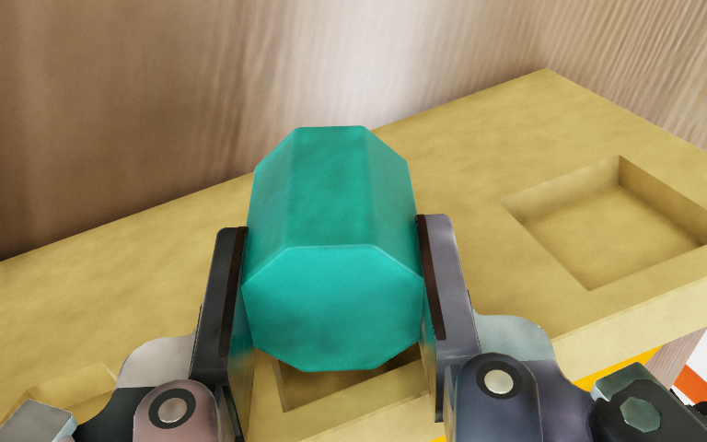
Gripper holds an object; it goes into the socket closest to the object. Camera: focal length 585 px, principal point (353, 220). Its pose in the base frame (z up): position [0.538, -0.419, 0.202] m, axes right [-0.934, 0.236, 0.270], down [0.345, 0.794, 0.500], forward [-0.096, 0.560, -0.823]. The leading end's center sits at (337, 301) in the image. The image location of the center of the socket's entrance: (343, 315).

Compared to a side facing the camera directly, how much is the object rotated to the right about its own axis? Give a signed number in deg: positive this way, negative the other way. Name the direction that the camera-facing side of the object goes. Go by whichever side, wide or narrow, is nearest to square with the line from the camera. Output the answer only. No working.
-1
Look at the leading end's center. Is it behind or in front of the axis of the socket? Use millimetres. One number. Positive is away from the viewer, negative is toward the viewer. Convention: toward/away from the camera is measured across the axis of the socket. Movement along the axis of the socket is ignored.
0
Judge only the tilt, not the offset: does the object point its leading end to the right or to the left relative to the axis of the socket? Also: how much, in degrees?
11° left
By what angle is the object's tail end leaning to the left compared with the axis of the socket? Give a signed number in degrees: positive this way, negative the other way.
-11
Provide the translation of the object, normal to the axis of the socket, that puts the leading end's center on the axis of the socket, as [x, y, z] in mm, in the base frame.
[-0.2, 0.0, 0.3]
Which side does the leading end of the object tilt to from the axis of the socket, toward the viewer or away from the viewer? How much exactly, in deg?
8° away
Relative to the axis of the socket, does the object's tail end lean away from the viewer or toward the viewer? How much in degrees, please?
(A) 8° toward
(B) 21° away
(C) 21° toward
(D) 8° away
A
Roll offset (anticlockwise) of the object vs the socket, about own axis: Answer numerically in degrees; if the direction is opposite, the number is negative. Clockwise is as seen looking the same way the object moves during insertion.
-15
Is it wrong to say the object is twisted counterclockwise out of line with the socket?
Yes
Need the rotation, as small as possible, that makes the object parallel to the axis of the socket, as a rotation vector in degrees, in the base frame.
[9, 0, 11]
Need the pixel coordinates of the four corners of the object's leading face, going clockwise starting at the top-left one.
(302, 245), (370, 243), (380, 369), (296, 373)
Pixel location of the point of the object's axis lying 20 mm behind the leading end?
(334, 240)
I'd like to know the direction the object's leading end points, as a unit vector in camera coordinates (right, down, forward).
[0.01, 0.76, 0.65]
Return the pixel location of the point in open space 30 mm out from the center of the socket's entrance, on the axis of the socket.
(309, 219)
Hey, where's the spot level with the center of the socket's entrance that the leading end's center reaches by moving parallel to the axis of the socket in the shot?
(342, 315)
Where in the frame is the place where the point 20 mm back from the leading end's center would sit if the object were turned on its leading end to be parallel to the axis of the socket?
(315, 237)
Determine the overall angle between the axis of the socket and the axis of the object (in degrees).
14
